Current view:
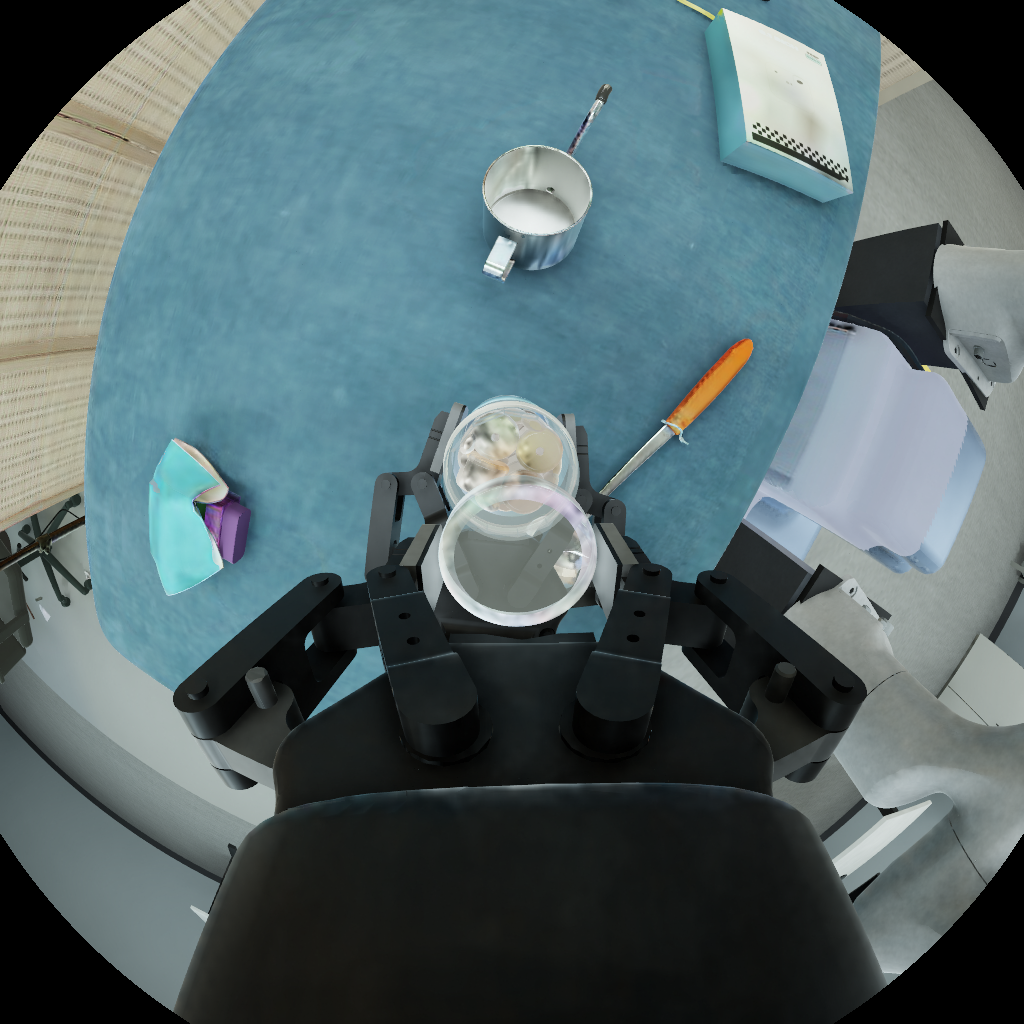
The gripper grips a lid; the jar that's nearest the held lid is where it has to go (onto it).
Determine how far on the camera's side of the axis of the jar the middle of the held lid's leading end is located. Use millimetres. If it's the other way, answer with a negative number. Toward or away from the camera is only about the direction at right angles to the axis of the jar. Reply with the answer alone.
-24

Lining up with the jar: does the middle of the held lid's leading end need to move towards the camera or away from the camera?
Towards
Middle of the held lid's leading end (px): (517, 548)
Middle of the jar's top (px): (513, 476)
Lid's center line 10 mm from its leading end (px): (518, 560)
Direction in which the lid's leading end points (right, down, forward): [-0.01, -0.32, 0.95]

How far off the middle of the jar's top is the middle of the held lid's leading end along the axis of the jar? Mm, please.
Unclear when looking along the axis: probably 0 to 15 mm. A look from the side would help.
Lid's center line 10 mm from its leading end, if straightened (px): (518, 560)
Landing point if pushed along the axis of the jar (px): (516, 536)
